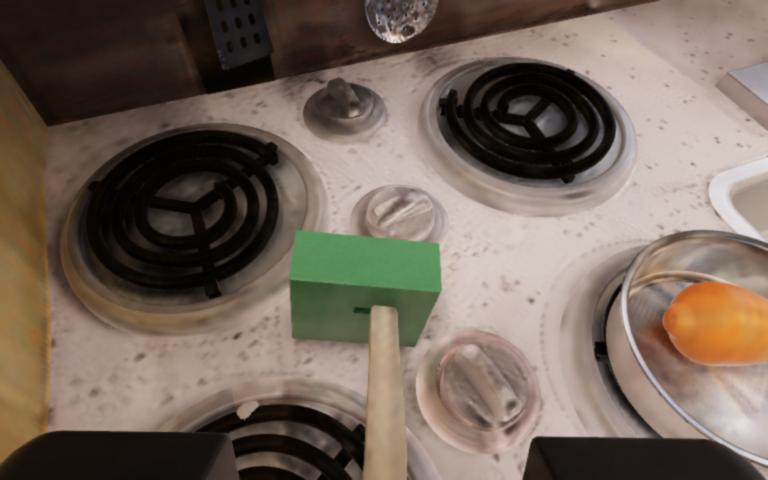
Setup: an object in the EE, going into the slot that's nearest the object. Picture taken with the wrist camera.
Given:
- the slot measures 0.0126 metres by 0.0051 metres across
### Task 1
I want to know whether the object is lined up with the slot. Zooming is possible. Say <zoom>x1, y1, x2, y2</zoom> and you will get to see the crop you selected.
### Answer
<zoom>300, 230, 480, 410</zoom>
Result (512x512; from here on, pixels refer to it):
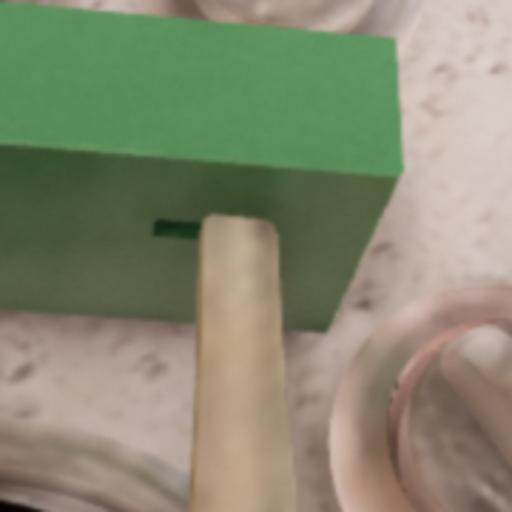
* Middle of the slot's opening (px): (197, 231)
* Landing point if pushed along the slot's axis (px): (238, 209)
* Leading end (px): (238, 223)
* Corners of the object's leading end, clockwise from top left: (202, 213), (276, 220), (272, 233), (199, 226)

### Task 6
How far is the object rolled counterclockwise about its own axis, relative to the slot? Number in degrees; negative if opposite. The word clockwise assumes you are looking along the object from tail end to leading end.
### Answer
-1
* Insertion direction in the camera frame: [0.02, -0.82, 0.58]

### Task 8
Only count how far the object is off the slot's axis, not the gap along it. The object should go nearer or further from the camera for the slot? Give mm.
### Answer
Further, 7.0 mm.

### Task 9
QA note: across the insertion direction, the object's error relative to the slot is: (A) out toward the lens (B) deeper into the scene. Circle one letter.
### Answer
A
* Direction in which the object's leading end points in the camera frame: [0.01, -0.73, 0.68]

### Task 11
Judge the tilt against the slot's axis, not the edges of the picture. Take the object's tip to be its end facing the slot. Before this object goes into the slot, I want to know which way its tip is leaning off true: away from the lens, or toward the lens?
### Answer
Away from the lens

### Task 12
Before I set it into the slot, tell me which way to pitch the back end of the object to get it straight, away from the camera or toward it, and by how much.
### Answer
Away from the camera by 8°
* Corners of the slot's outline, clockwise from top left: (154, 219), (244, 226), (239, 242), (151, 235)
